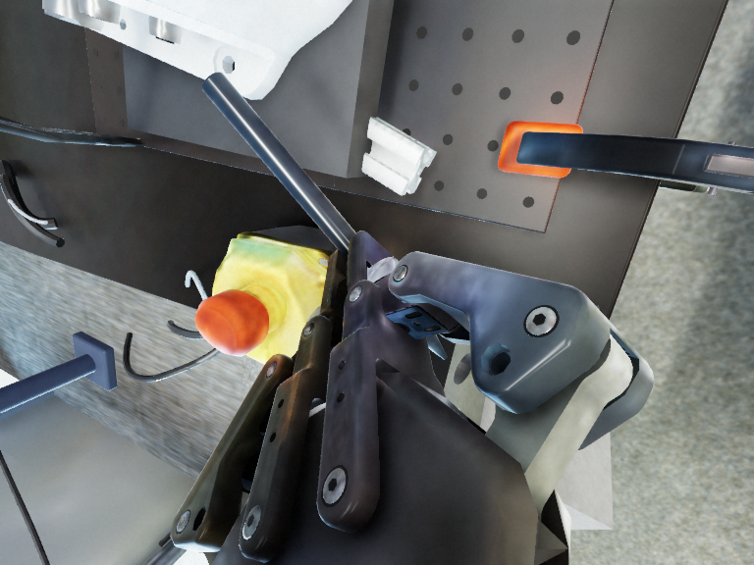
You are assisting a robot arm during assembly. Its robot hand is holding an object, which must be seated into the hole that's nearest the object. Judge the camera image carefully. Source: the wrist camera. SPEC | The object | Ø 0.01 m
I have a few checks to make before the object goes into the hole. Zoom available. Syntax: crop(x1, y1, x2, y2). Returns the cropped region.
crop(400, 300, 500, 400)
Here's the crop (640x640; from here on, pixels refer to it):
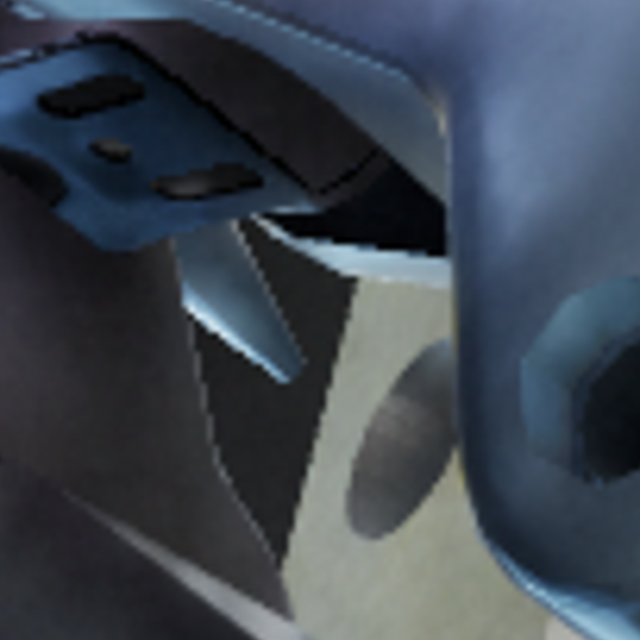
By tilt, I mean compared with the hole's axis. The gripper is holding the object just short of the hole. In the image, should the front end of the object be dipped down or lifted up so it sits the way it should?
up
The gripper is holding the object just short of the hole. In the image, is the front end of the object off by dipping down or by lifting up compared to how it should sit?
down
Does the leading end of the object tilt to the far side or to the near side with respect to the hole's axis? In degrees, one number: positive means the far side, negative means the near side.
6
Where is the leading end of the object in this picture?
[294, 371]
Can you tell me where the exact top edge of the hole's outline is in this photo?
[462, 336]
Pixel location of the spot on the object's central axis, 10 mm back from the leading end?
[204, 263]
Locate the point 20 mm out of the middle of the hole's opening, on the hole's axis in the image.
[158, 297]
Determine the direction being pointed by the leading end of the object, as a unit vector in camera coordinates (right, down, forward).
[0.64, 0.75, 0.16]
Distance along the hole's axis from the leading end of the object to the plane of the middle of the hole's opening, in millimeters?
9 mm
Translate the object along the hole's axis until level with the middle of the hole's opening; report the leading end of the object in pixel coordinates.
[409, 435]
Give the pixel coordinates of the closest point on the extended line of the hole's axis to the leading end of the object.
[295, 373]
